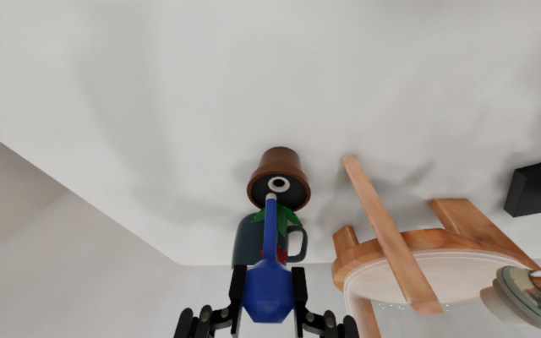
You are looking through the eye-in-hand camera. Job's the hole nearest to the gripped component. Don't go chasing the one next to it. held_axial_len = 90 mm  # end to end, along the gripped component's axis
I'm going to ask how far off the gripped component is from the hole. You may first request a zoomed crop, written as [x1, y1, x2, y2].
[220, 160, 320, 260]
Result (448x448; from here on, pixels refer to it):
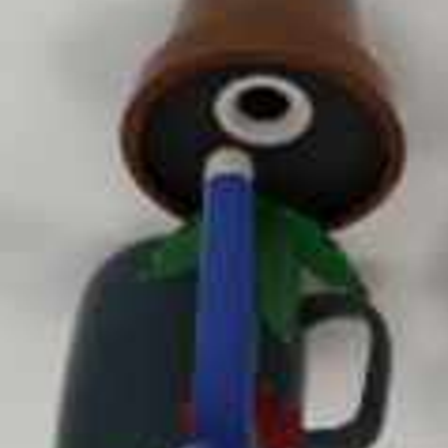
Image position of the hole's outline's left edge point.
(230, 108)
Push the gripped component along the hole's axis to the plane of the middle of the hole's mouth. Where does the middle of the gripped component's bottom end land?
(235, 111)
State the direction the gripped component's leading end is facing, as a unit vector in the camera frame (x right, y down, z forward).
[0.03, -0.70, 0.71]
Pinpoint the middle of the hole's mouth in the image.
(263, 111)
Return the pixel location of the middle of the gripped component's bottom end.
(229, 159)
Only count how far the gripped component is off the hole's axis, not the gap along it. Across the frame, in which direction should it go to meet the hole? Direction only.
right
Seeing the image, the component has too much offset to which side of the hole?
The left
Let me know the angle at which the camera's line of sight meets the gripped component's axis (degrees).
54 degrees
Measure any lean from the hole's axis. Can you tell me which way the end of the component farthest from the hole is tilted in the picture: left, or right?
Right
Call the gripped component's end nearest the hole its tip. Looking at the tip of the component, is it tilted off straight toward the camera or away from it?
Toward
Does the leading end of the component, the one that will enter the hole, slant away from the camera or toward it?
toward
